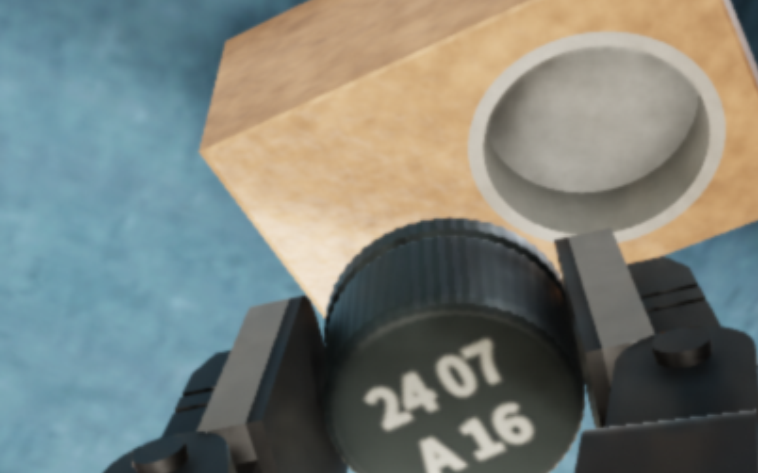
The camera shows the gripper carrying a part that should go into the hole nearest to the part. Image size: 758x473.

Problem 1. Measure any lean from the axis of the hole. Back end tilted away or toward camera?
toward
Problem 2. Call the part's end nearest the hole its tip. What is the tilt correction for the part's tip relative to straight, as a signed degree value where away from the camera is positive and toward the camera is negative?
-9°
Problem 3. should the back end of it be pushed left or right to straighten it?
left
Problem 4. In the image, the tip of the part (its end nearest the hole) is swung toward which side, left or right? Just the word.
left
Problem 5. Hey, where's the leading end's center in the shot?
[448, 326]
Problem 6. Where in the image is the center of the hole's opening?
[595, 145]
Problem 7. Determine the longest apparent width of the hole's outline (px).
228
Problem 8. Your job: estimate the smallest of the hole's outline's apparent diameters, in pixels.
186
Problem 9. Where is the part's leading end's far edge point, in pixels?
[461, 425]
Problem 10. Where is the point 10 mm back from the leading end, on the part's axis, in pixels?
[451, 371]
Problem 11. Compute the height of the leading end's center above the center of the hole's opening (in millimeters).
39.8
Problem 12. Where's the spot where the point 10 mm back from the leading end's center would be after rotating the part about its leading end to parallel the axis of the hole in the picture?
[448, 381]
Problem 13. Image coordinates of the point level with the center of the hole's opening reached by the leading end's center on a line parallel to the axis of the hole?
[447, 147]
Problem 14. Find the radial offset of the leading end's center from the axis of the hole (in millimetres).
21.9
